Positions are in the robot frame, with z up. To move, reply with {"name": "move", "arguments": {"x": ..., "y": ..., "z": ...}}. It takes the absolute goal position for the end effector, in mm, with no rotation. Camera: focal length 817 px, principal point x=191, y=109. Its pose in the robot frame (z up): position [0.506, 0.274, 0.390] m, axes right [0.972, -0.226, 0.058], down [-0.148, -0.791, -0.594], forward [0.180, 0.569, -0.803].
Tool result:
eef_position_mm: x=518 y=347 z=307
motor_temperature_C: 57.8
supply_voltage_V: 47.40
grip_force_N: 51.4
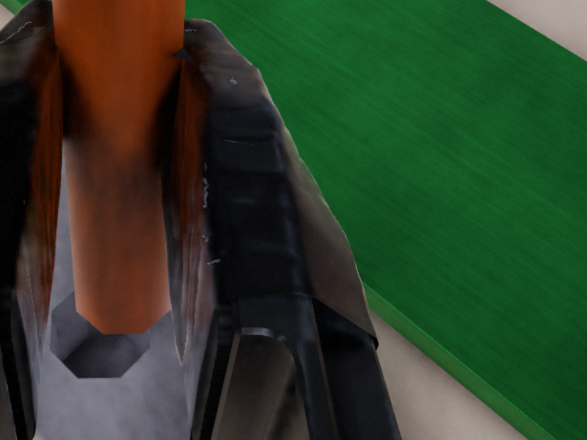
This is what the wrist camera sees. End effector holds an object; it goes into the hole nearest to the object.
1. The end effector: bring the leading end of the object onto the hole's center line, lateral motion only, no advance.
{"name": "move", "arguments": {"x": 514, "y": 349, "z": 307}}
